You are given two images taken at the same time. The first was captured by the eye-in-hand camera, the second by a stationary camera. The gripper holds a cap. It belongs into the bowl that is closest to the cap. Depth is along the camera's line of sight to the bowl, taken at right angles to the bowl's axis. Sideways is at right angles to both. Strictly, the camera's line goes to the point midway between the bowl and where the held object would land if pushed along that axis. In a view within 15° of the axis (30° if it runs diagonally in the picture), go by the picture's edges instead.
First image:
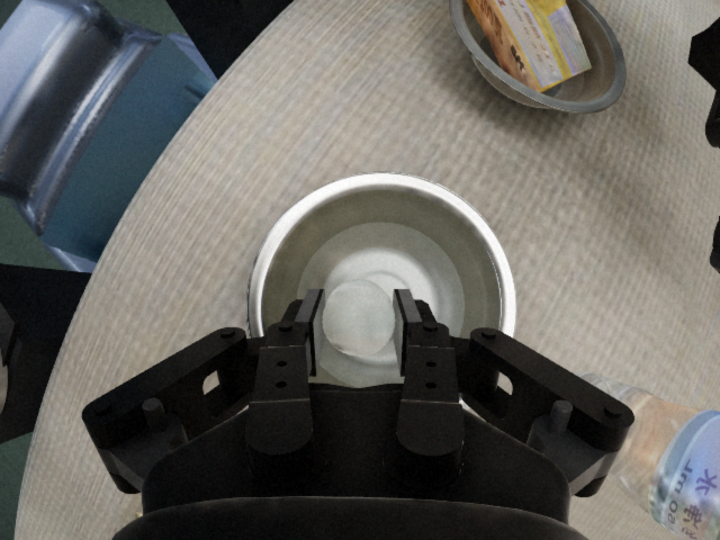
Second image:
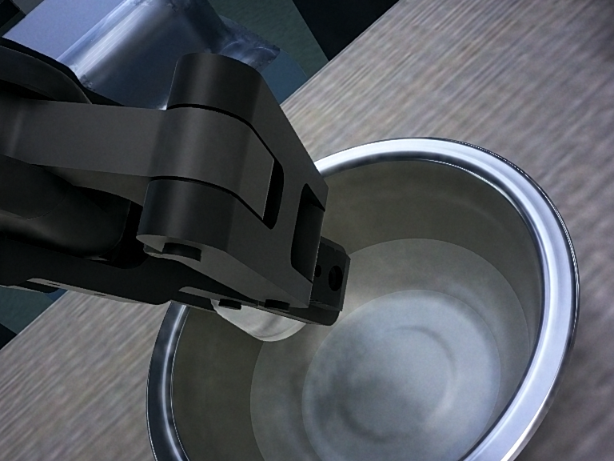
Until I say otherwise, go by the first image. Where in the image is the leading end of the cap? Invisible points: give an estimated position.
[359, 313]

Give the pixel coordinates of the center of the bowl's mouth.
[384, 309]

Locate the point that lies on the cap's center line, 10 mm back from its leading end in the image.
[358, 318]

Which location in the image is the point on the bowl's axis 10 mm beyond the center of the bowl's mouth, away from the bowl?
[386, 310]

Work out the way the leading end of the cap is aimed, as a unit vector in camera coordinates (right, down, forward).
[0.02, -0.11, 0.99]

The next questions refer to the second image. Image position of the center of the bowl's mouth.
[332, 309]

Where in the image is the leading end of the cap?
[281, 290]

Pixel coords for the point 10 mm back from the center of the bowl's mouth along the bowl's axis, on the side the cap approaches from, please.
[316, 291]

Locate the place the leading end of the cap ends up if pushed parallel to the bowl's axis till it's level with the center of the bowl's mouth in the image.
[298, 309]

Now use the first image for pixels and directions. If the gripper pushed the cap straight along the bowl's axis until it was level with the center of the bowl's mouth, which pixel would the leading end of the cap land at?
[359, 311]

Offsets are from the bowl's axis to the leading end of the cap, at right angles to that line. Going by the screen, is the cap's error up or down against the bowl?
The error is down on the screen.

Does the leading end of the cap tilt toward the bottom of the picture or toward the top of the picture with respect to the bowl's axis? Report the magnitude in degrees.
10° up

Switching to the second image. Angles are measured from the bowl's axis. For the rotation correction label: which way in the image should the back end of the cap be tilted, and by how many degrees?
Right, 9°

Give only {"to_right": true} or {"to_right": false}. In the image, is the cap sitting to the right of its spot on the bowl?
{"to_right": false}

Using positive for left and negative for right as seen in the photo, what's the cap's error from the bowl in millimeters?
+7.4 mm

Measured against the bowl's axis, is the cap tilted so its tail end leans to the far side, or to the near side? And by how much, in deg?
5° to the near side

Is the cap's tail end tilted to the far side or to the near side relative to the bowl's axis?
near side
